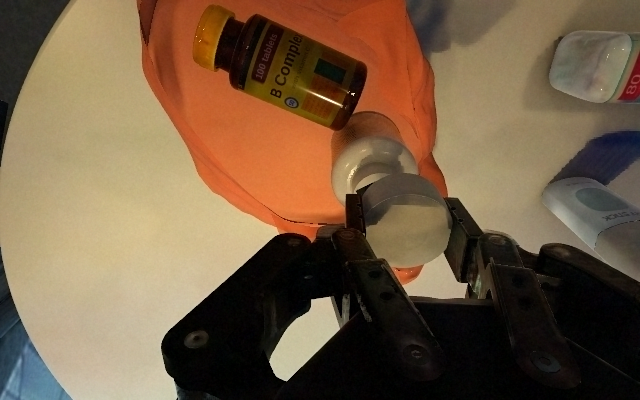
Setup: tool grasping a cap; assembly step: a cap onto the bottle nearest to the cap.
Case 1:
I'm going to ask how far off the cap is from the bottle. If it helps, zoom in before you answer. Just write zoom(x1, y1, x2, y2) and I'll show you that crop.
zoom(300, 80, 500, 280)
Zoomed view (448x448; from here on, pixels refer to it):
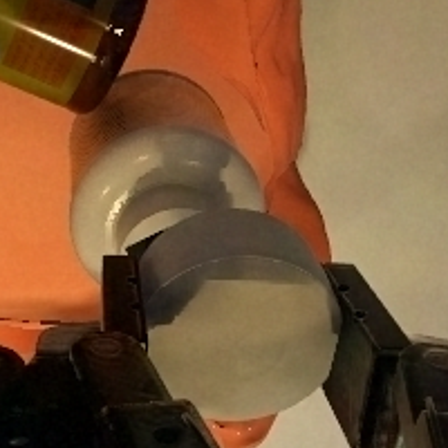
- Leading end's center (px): (224, 289)
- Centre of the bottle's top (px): (177, 262)
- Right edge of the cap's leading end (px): (318, 265)
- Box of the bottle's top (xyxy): [118, 208, 236, 313]
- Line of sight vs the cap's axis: 35°
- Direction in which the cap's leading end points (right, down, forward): [0.06, -0.54, 0.84]
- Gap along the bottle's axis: 42 mm
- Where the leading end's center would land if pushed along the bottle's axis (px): (195, 207)
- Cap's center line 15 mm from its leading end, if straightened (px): (238, 327)

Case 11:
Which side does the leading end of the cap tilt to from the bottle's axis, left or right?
Right

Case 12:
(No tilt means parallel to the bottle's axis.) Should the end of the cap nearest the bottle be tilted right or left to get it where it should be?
left

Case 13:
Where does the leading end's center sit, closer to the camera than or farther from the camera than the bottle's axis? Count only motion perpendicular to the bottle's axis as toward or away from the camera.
Closer

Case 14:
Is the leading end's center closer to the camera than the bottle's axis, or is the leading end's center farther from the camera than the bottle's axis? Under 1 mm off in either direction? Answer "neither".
Closer

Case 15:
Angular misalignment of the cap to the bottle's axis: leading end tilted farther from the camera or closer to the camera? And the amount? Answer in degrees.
Closer, 4°

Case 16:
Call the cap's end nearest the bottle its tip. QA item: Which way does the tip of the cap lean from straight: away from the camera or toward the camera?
The tip leans 4° toward the camera.
